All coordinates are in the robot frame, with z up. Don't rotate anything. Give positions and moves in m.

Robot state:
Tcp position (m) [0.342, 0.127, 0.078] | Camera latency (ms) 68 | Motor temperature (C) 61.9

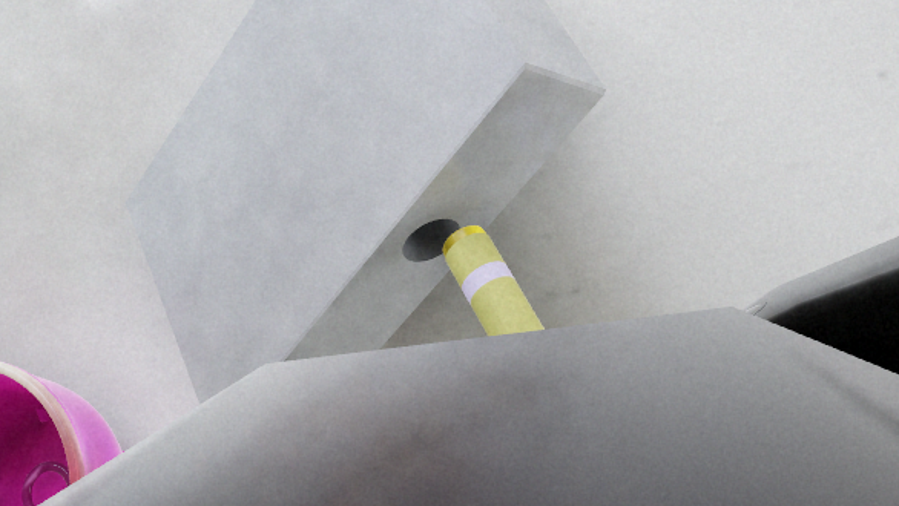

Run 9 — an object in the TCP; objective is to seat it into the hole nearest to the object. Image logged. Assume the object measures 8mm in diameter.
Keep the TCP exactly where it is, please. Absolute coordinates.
[0.342, 0.127, 0.078]
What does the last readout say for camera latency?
68 ms
